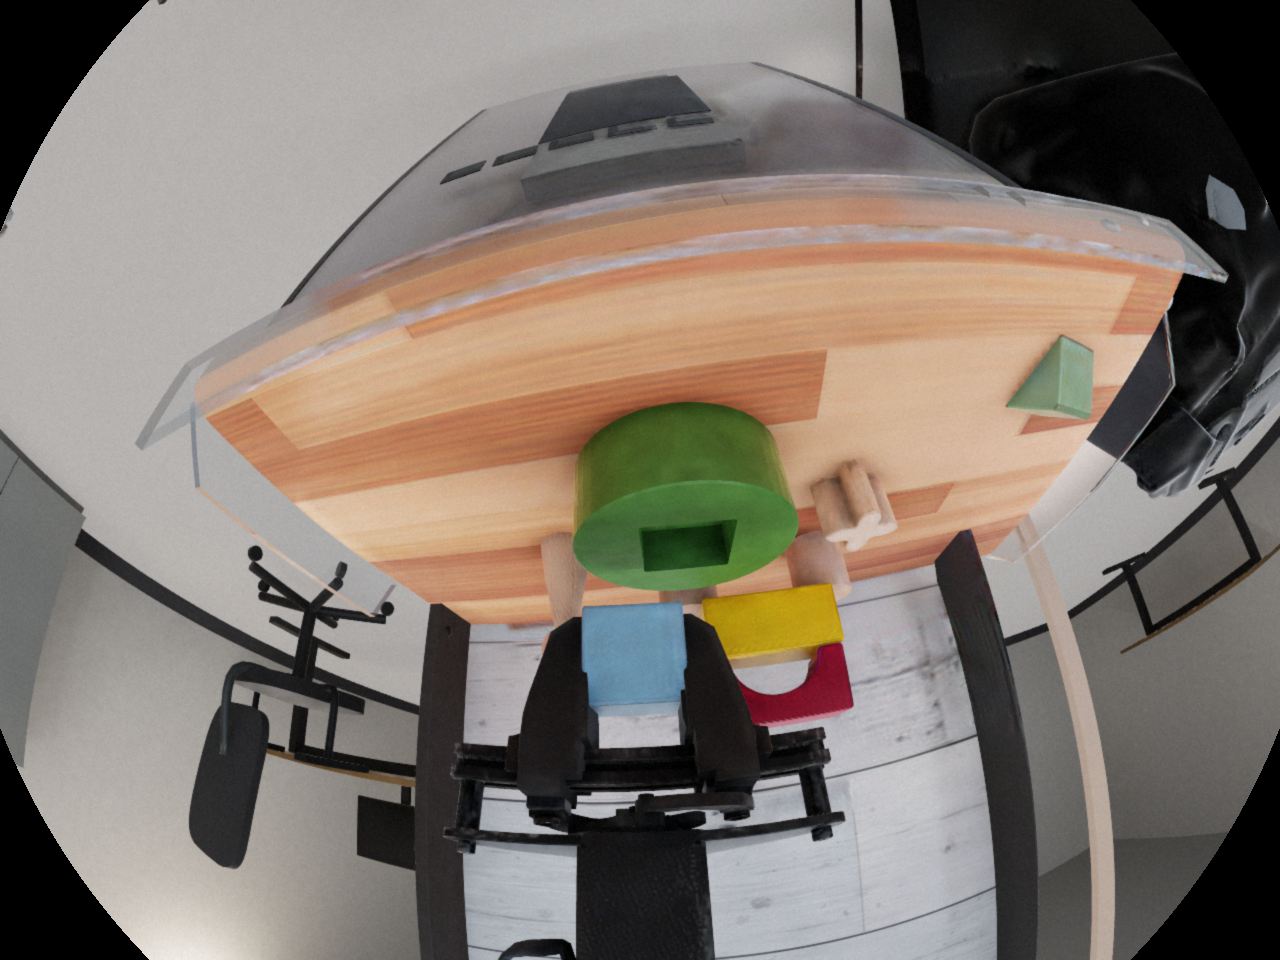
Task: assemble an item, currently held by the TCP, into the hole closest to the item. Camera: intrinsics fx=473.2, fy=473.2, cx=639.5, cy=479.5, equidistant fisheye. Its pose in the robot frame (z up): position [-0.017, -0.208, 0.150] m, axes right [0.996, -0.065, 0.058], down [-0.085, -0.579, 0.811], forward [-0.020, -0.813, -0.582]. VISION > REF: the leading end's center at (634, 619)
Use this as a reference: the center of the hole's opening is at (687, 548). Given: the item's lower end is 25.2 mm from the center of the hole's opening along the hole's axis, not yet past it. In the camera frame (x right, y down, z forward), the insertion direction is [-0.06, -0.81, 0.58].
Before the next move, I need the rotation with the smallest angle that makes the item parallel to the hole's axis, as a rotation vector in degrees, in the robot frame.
[0, 1, 0]

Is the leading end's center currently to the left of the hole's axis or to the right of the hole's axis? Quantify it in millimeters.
left, 19.3 mm

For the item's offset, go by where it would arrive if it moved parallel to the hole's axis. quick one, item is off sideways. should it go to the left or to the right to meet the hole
to the right

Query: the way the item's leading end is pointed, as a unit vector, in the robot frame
[0.01, 0.00, -1.00]

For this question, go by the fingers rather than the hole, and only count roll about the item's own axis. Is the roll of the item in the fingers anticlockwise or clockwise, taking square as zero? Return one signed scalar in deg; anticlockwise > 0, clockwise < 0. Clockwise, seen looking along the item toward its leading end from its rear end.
-0.2

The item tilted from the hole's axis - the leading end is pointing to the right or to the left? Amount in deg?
right, 0.8°

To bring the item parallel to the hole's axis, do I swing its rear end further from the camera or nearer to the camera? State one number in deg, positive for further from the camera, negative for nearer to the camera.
-0.1

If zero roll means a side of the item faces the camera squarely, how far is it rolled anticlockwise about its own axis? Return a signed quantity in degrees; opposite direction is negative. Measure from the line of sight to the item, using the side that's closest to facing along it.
+1.9

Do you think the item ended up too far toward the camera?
Yes

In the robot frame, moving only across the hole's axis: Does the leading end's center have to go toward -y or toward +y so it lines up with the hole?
-y

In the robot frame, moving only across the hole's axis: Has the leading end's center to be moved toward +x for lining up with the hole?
yes

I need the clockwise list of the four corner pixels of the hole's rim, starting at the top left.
(638, 527), (737, 518), (727, 564), (644, 572)

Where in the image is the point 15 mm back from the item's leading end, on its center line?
(636, 666)

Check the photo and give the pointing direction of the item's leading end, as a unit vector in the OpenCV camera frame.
[-0.04, -0.81, 0.58]

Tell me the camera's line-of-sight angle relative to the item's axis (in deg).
71.4°

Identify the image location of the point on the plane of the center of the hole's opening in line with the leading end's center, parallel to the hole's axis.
(630, 549)

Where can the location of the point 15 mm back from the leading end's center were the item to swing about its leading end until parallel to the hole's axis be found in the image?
(636, 666)

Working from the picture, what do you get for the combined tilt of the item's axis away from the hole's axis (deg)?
0.8°
